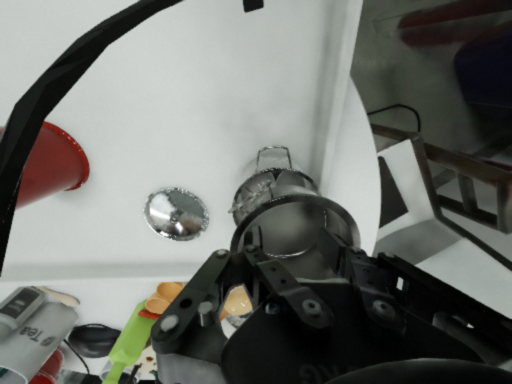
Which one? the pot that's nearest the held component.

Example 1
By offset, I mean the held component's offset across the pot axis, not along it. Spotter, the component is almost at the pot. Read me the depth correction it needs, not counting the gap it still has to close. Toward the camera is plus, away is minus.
+7.4 mm
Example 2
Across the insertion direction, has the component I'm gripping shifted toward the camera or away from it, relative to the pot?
It has shifted away from the camera.
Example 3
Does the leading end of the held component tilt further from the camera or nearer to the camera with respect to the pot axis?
further
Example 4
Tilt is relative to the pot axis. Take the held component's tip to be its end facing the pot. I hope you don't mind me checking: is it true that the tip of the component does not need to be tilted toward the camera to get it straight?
No
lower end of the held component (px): (285, 223)
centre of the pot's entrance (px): (277, 211)
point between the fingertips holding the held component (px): (288, 235)
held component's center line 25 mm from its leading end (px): (290, 239)
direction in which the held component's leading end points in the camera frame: [-0.02, -0.37, 0.93]
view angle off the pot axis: 33 degrees
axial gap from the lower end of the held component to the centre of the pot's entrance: 13.9 mm
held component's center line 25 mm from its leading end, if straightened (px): (290, 240)
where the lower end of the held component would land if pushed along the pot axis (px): (283, 216)
